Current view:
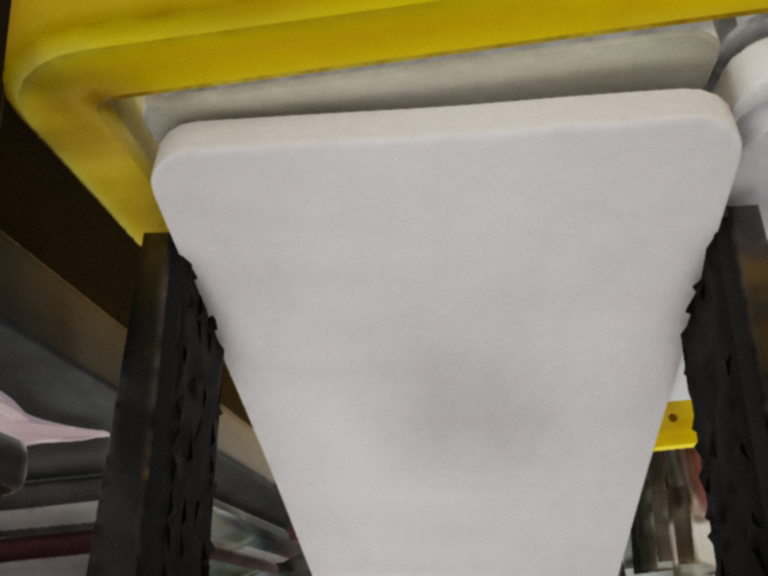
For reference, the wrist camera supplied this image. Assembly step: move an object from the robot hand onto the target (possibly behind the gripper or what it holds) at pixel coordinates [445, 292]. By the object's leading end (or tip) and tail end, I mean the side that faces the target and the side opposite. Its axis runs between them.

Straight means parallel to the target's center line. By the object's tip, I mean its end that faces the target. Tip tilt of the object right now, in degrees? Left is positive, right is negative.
-3.4°
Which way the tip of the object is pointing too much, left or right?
It points too much to the right.
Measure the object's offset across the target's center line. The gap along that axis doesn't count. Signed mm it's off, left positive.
1 mm
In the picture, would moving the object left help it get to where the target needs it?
No
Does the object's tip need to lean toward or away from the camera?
It needs to lean toward the camera.
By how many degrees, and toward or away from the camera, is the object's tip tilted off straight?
19.2 degrees, away from the camera.
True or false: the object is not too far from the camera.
False
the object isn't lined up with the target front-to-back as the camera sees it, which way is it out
back, away from the camera
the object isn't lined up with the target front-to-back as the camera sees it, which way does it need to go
forward, toward the camera
